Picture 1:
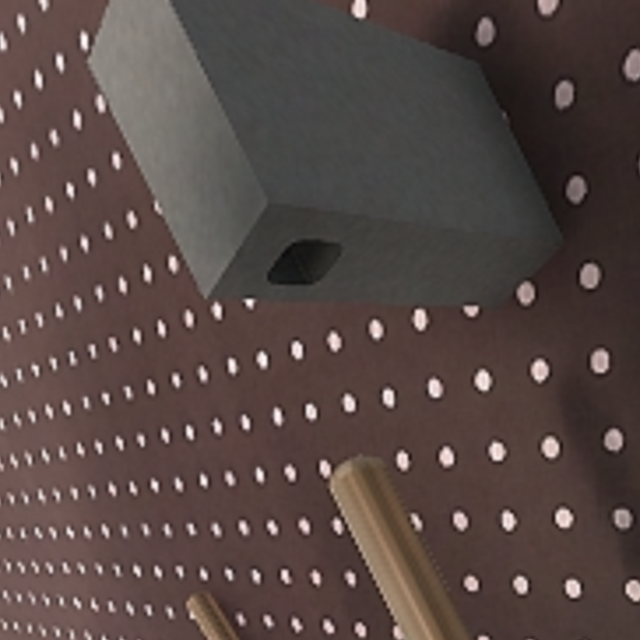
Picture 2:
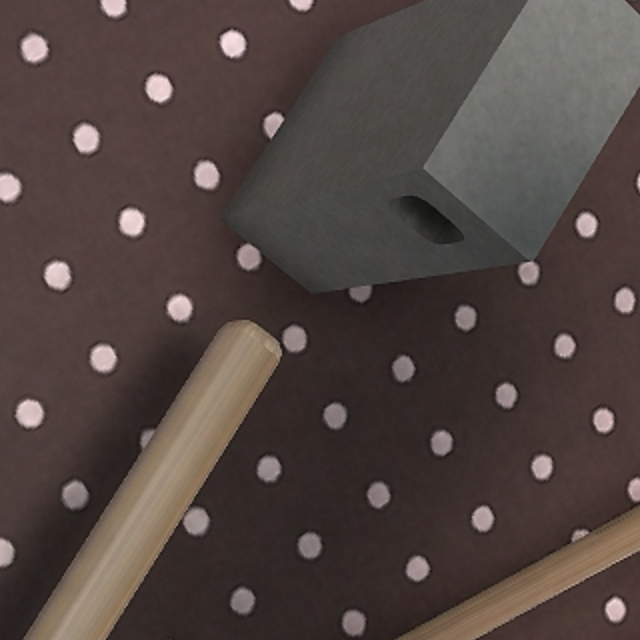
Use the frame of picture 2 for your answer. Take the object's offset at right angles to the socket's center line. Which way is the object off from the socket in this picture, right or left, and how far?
Left, 9 mm
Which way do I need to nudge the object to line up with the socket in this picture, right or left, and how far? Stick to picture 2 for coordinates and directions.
Right, 9 mm
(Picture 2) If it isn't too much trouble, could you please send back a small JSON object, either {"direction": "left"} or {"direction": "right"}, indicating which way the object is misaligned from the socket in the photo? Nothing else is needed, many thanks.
{"direction": "left"}
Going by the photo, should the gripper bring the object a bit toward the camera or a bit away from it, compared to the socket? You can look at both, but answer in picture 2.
A bit away from the camera, 2 mm.
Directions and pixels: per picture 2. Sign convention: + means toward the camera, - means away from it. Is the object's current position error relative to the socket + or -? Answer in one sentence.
The error is +.
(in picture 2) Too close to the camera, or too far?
Too close.
